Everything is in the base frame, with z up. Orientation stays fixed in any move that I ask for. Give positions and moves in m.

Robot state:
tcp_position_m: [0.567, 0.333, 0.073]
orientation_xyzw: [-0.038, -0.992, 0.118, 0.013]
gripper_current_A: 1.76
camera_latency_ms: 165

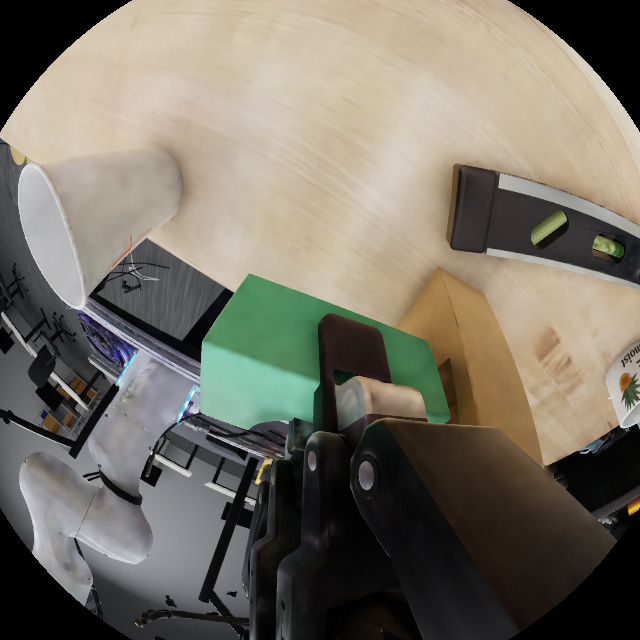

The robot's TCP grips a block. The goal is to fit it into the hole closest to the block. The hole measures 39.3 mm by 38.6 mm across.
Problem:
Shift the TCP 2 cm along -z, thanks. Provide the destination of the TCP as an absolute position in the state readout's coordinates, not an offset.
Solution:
[0.567, 0.333, 0.053]
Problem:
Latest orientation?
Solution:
[-0.038, -0.992, 0.118, 0.013]
